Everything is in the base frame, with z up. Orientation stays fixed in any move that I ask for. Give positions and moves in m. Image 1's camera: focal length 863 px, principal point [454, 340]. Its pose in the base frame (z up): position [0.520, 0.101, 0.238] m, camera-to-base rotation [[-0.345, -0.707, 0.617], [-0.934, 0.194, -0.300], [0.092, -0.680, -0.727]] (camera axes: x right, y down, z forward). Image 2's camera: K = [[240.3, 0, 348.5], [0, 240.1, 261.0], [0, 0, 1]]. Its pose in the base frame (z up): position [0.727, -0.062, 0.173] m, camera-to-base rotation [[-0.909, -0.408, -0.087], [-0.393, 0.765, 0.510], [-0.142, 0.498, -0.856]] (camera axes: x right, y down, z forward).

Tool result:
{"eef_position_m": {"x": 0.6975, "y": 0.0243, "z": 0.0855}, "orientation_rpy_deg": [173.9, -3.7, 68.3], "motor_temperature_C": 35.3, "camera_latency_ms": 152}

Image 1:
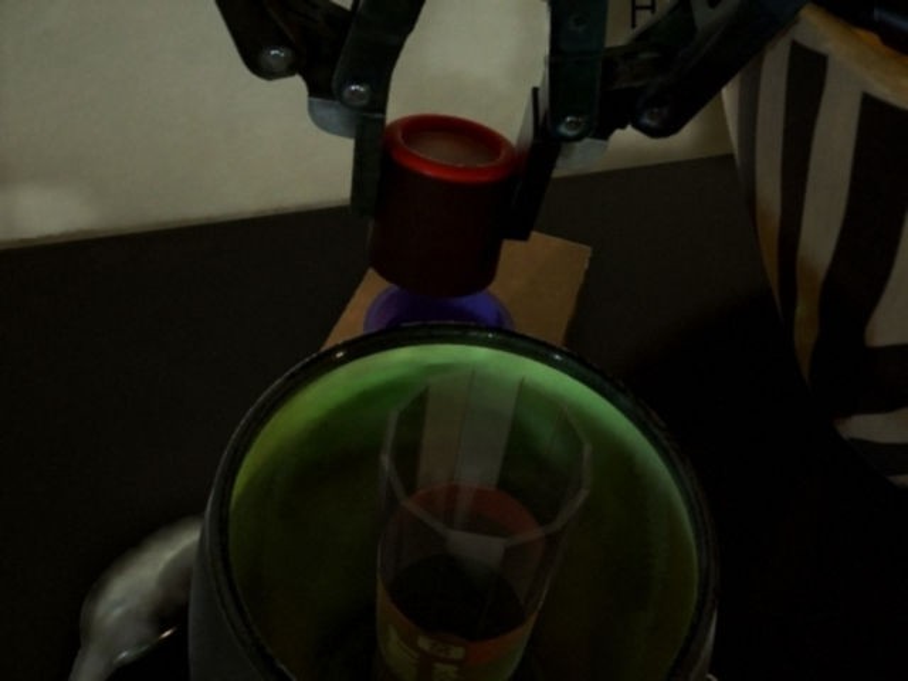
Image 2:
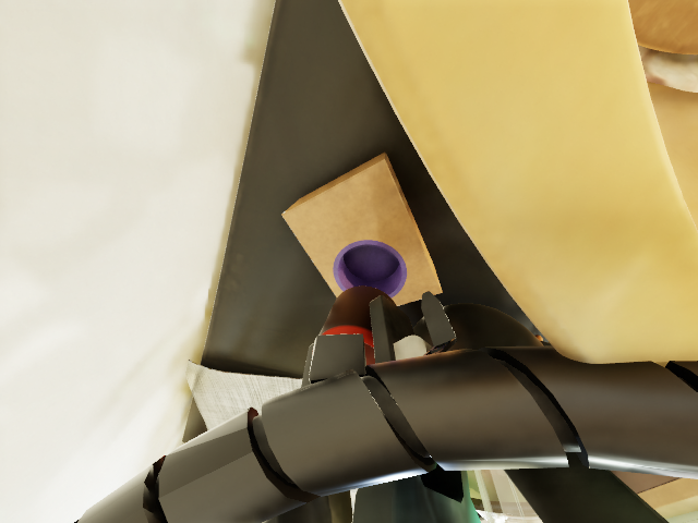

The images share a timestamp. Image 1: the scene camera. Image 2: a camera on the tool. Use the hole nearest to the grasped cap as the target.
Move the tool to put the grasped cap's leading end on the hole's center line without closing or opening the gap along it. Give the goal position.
{"x": 0.7010, "y": 0.0178, "z": 0.0855}
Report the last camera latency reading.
152 ms
